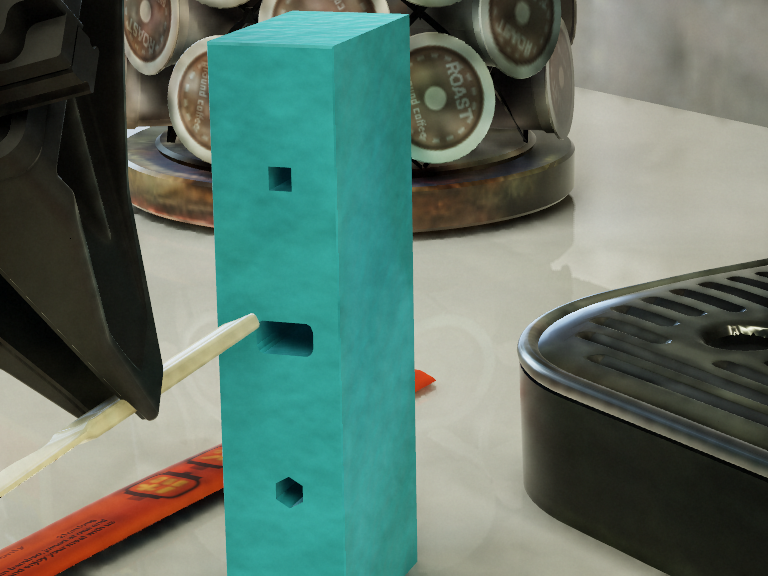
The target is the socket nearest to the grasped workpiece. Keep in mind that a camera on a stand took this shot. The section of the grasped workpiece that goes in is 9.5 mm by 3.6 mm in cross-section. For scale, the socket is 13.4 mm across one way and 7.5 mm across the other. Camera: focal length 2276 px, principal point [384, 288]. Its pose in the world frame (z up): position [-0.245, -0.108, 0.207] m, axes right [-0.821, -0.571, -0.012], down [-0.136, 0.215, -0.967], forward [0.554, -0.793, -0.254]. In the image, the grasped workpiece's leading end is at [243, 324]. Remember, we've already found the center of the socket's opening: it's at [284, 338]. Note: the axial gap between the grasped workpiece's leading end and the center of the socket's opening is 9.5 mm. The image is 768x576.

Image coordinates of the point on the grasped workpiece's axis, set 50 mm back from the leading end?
[145, 389]
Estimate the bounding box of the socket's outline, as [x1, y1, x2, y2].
[256, 320, 313, 356]
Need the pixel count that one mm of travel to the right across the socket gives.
4.3
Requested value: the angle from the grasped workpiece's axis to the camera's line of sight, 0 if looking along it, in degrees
27°
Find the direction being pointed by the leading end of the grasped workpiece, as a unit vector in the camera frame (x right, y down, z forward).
[0.33, -0.24, 0.91]
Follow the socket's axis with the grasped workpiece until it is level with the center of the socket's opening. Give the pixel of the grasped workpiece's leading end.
[259, 313]
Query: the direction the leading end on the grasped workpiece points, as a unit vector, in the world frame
[0.27, -0.96, 0.00]
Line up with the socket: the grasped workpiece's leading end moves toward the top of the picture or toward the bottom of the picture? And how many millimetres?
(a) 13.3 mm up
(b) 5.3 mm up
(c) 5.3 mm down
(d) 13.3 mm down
c
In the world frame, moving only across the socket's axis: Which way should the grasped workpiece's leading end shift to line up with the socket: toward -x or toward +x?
-x
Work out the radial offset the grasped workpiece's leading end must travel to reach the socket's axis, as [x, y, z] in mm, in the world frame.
[-5.5, -1.5, -5.3]
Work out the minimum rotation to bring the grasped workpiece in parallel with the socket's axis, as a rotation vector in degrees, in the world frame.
[0, 0, 0]
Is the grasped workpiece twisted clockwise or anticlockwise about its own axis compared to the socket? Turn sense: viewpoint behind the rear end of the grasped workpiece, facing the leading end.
anticlockwise
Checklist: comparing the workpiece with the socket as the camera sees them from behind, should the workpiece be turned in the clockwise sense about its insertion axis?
Yes
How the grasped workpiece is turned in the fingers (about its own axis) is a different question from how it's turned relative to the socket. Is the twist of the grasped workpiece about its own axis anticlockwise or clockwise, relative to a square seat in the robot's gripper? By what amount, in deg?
anticlockwise, 9°
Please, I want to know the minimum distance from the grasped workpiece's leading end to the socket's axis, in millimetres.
7.8 mm
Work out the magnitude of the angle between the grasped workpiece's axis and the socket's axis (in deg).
0°
